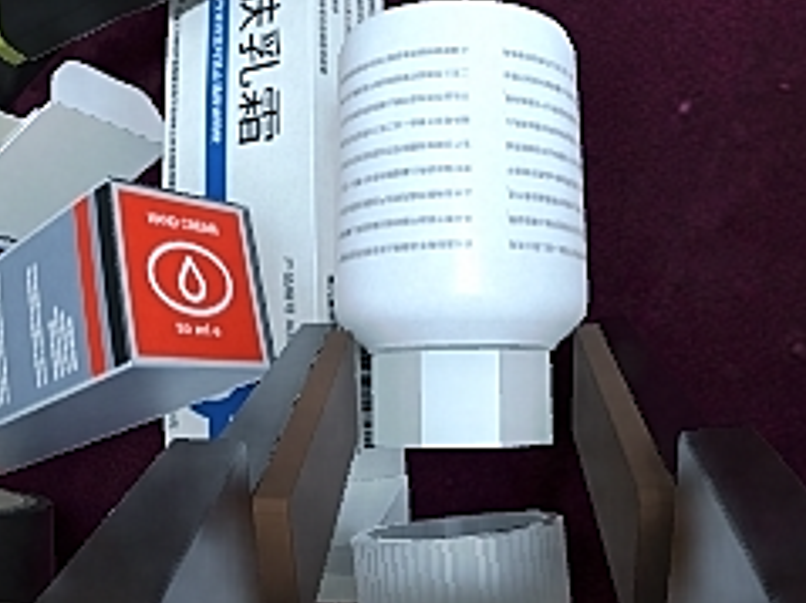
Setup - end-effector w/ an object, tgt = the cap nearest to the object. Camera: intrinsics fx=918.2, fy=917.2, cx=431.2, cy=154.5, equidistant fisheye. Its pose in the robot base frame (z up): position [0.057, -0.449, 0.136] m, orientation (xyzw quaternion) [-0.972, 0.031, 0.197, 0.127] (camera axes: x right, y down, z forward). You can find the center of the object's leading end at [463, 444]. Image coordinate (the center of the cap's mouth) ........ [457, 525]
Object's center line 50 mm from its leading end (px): [457, 78]
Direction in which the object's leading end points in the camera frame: [0.01, 0.96, -0.28]
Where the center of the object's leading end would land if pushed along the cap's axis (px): [472, 532]
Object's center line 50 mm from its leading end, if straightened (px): [425, 82]
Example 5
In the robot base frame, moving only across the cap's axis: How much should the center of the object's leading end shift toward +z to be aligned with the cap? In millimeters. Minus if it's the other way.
-8.4
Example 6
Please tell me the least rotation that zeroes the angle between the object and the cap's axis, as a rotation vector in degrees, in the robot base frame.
[1, 0, 5]
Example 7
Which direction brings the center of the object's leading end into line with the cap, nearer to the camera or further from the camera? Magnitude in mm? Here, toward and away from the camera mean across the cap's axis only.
Can't tell exactly from this view: somewhere between 5.0 mm further and 24.0 mm further. I'd look again from closer, or from another side.
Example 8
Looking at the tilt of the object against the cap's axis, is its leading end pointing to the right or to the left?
Left
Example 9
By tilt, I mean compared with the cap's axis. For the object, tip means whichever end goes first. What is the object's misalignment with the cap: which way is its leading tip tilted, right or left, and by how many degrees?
Left, 5 degrees
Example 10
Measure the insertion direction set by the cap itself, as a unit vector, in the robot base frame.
[0.10, -1.00, 0.00]
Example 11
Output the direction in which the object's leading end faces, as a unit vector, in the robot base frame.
[0.01, -1.00, 0.02]
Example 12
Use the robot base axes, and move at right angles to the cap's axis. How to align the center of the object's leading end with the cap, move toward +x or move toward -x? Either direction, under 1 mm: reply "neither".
-x
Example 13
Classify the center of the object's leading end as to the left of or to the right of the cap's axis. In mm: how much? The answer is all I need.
Right, 1.9 mm
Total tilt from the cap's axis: 5°
